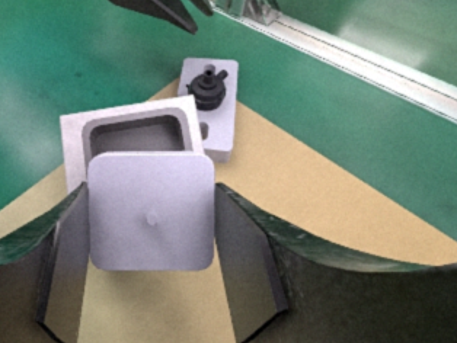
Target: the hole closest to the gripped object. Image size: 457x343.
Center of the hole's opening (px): (139, 162)
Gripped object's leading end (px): (149, 203)
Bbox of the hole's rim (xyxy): [88, 112, 193, 213]
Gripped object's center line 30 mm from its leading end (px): (151, 218)
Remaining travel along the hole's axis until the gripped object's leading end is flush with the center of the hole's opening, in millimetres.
Hard to tell when looking along the axis: probably 16 to 36 mm. A look from the side would help.
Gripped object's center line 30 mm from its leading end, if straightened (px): (148, 200)
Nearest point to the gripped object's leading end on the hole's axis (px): (136, 153)
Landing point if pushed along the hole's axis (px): (149, 204)
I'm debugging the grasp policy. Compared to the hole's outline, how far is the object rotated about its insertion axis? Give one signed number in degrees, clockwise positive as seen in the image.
8°
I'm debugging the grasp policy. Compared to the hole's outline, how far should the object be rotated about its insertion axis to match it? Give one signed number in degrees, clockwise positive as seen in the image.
-8°
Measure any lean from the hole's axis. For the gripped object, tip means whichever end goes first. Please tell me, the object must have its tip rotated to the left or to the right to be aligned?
To the right.
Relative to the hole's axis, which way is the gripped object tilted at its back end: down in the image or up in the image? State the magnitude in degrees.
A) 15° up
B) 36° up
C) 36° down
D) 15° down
D
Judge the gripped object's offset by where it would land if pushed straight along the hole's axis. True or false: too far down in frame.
True
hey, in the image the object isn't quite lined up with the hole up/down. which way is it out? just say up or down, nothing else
down
